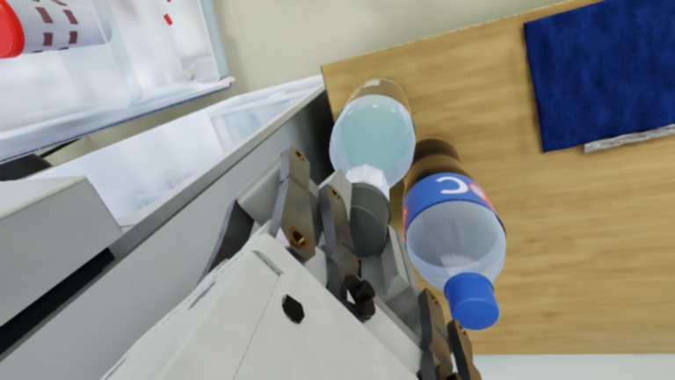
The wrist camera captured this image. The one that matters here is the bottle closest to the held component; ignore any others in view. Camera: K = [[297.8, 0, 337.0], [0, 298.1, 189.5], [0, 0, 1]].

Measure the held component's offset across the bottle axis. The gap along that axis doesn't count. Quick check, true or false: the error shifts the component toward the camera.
False
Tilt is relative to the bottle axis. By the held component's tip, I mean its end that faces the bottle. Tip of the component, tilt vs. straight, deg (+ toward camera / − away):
-3°
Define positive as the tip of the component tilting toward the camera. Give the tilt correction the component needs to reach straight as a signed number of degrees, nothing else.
3
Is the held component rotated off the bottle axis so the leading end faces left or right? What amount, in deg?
right, 4 degrees
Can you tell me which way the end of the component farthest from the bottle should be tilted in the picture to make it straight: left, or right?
Right
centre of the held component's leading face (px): [359, 211]
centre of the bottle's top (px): [362, 202]
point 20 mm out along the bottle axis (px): [359, 220]
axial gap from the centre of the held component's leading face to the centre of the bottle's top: 3.0 mm
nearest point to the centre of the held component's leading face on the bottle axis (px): [362, 204]
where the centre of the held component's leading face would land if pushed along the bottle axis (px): [360, 208]
